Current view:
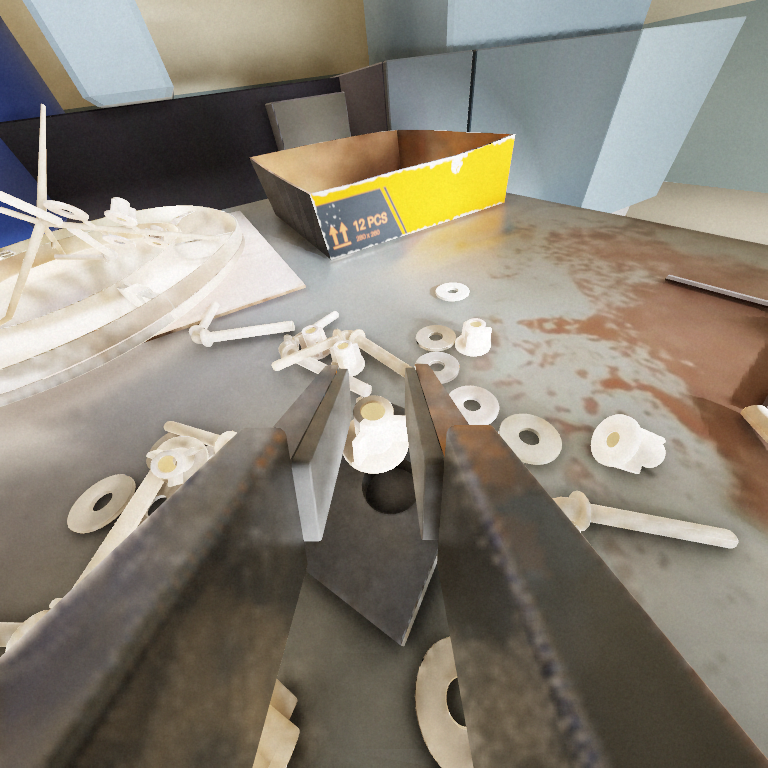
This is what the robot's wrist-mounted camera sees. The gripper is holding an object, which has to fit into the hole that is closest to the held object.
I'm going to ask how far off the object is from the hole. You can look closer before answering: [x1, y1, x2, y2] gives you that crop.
[310, 360, 490, 540]
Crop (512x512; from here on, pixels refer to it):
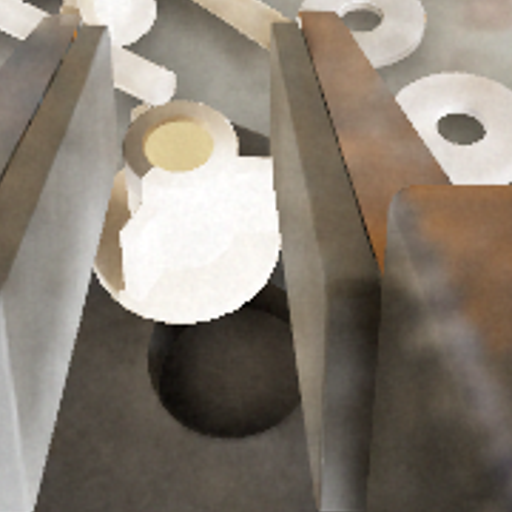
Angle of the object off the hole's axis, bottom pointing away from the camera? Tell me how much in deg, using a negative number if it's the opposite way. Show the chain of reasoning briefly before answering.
If it were straight, the object would be seen about 33° from end-on
It's seen about 32° from end-on
Its back end leans 33 - 32 = 1° toward the camera, so its bottom points away from the camera
Answer: 1
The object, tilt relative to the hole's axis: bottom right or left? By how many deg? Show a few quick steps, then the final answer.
Bottom at (184, 234)
10 mm back along its center line: (182, 188)
If it were straight, that would be at (173, 188)
The difference has a component of 8.5 px right
At about 8.63 px/mm, that's 8.5 / 8.63 = 1.0 mm
Its back end leans asin(1.0 / 10) = 6° that way, so its bottom points left
Answer: Left, 6°
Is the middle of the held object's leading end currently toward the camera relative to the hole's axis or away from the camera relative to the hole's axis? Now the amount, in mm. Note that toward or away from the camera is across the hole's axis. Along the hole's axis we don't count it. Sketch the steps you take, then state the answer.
Bottom at (184, 234), hole at (230, 350)
Gap along the axis ≈ 26.4 mm
Pushed straight in, it lands at (208, 329)
Its miss has a component of 26.2 px away from the camera
Scale that way ≈ 6.46 px/mm
Offset = 26.2 / 6.46 = 4.1 mm
Answer: Away, 4.1 mm
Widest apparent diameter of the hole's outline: 169 px
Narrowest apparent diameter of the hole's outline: 162 px
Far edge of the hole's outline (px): (213, 276)
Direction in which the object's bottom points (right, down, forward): [0.01, 0.69, 0.72]
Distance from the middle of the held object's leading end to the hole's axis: 4.8 mm
